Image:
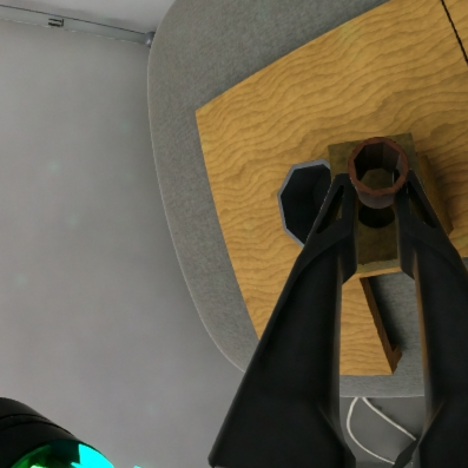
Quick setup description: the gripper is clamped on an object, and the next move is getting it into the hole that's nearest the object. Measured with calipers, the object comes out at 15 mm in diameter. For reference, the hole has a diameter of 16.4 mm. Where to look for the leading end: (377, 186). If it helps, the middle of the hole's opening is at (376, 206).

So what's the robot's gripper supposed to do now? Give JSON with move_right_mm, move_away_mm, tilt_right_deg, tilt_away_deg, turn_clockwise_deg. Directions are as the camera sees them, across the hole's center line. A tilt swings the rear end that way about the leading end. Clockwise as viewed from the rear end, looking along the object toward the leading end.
{"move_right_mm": -0.3, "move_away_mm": -1.9, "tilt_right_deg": 0, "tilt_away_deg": 12, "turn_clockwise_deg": 0}
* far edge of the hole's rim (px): (376, 186)
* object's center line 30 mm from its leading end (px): (378, 165)
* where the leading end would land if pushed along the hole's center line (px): (377, 201)
